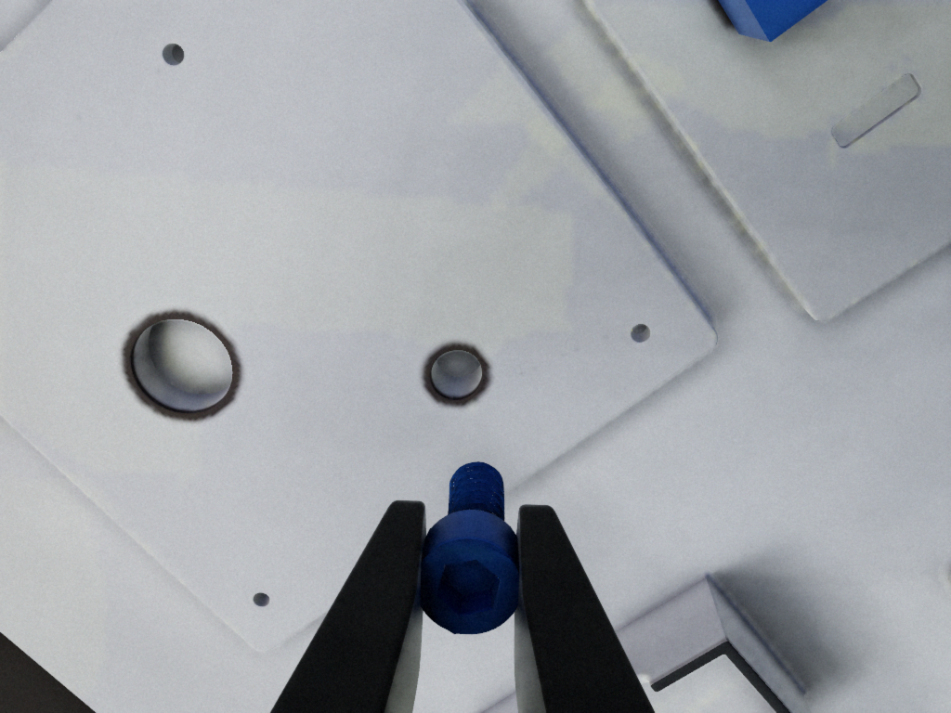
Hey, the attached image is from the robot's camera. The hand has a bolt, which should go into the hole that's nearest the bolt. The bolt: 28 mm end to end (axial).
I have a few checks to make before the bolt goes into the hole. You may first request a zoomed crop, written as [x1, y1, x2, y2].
[250, 260, 660, 670]
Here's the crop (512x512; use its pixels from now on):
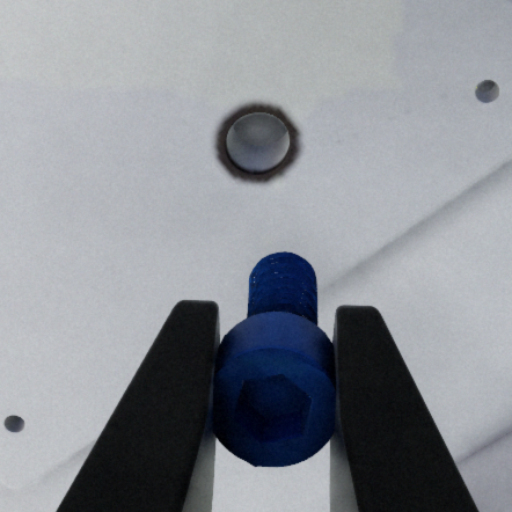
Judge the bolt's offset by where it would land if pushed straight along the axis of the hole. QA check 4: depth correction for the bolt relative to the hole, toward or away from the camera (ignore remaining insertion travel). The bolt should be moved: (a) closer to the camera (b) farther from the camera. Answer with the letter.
a
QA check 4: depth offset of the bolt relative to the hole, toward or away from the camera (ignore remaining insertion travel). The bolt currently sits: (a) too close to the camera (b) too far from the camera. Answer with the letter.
b
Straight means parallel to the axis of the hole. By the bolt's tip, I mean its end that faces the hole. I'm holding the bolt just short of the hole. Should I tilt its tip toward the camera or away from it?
Toward the camera.
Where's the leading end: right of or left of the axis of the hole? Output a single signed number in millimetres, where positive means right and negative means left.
5.1
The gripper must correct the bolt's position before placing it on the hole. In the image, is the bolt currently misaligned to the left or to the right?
To the right
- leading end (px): (283, 281)
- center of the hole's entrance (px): (257, 144)
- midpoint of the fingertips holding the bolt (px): (263, 332)
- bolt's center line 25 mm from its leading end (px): (275, 392)
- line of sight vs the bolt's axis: 25°
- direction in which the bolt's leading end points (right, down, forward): [0.03, -0.29, 0.96]
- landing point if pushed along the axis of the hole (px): (291, 163)
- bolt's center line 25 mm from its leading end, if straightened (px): (273, 413)
